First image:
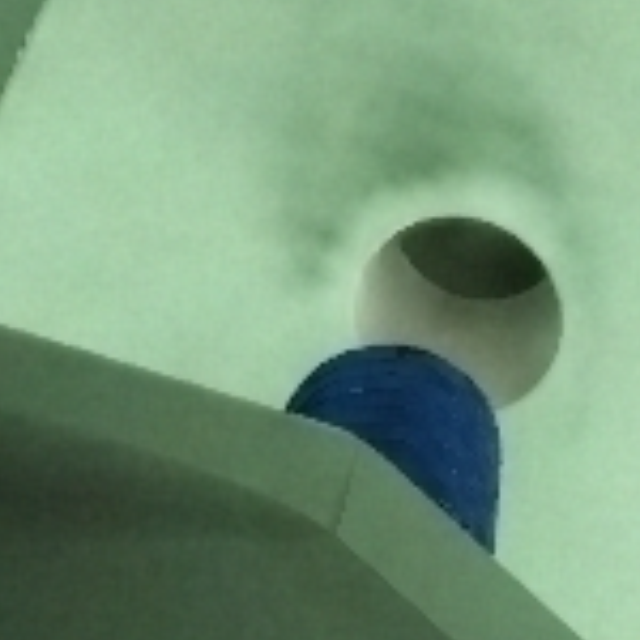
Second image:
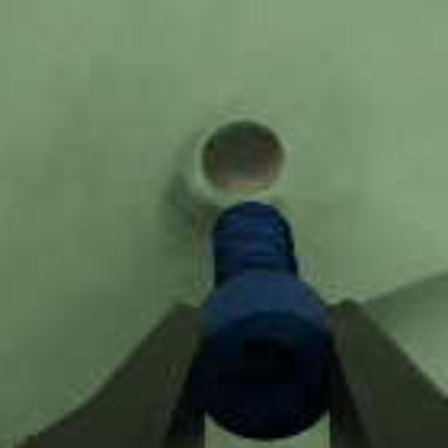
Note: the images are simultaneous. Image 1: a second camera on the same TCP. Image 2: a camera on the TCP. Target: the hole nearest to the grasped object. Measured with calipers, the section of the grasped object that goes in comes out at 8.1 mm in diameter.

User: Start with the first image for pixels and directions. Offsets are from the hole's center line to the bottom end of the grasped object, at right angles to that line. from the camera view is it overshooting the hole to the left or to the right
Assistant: to the left
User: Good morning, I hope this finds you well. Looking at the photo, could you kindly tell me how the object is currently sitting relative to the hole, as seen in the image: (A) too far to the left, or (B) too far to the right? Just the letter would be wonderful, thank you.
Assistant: A
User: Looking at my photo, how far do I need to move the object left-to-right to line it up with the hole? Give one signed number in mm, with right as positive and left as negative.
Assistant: +1.3 mm
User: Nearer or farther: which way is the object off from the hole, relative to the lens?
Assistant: Nearer
